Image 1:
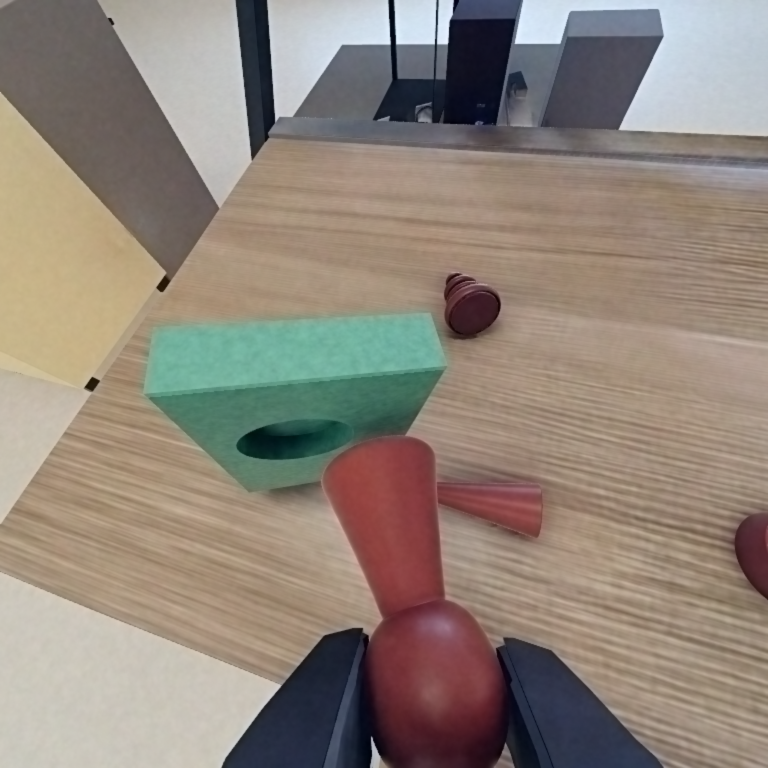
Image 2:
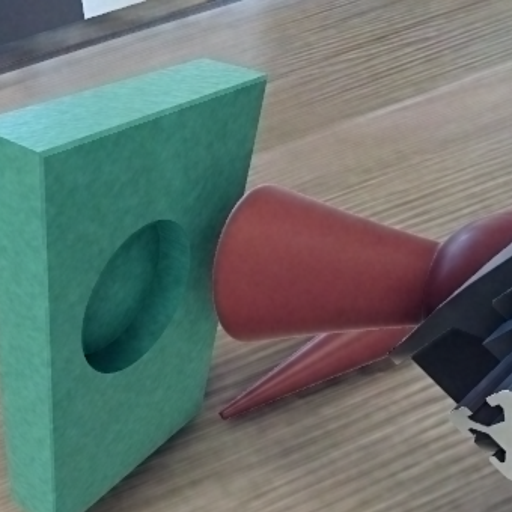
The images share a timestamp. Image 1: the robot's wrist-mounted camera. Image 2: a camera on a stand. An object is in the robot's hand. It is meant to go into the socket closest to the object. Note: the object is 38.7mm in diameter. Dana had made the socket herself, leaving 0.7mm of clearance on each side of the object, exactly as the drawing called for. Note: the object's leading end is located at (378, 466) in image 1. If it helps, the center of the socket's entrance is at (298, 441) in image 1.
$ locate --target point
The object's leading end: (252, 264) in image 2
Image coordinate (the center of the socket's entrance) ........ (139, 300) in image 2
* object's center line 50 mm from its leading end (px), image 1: (426, 650)
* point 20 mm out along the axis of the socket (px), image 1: (302, 500)
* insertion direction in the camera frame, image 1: [-0.19, -0.87, 0.45]
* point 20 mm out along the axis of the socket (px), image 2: (207, 336)
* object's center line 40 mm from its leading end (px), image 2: (426, 289)
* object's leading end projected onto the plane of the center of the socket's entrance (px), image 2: (205, 243)
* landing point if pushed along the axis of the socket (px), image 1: (371, 427)
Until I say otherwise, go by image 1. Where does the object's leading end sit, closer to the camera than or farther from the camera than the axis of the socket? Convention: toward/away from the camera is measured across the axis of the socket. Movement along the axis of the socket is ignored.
closer
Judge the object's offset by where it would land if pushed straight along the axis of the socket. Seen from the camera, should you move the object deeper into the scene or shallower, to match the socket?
Deeper
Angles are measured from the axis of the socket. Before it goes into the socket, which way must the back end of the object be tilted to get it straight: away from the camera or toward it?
The back end must be tilted 16° away from the camera.
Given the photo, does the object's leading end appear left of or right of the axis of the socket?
right
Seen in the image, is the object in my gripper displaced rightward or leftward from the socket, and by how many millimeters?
Rightward, 26 mm
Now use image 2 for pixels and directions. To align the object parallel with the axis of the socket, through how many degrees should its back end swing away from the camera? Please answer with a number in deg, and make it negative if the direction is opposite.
9
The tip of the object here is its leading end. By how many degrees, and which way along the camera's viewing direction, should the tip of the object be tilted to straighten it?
9° toward the camera
